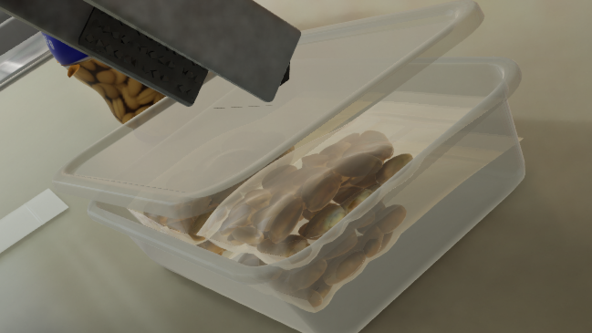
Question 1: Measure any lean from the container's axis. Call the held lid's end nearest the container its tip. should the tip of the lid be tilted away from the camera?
yes
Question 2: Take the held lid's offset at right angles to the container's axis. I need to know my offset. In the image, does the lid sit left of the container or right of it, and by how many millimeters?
Left of it, 4.3 mm
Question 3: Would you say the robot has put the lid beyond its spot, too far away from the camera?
Yes
